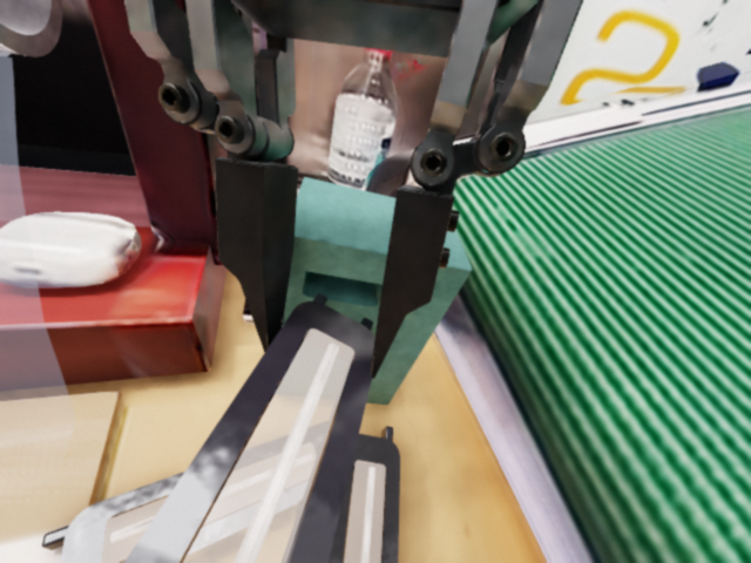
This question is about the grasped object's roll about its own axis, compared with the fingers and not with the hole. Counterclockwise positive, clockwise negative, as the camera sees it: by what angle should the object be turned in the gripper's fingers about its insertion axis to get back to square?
21°

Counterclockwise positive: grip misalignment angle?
-21°

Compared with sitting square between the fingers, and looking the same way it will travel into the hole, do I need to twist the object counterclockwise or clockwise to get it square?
counterclockwise

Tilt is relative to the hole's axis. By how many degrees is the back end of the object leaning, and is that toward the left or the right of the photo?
13°, toward the left.

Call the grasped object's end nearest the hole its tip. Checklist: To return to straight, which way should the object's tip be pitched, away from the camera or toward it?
The tip should be pitched 8° toward the camera.

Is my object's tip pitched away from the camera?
Yes.

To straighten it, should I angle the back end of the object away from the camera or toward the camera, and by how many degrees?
Away from the camera, 8 degrees

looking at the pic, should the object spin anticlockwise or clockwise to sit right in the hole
anticlockwise

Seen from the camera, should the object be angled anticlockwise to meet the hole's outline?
Yes

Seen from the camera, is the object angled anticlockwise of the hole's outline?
No
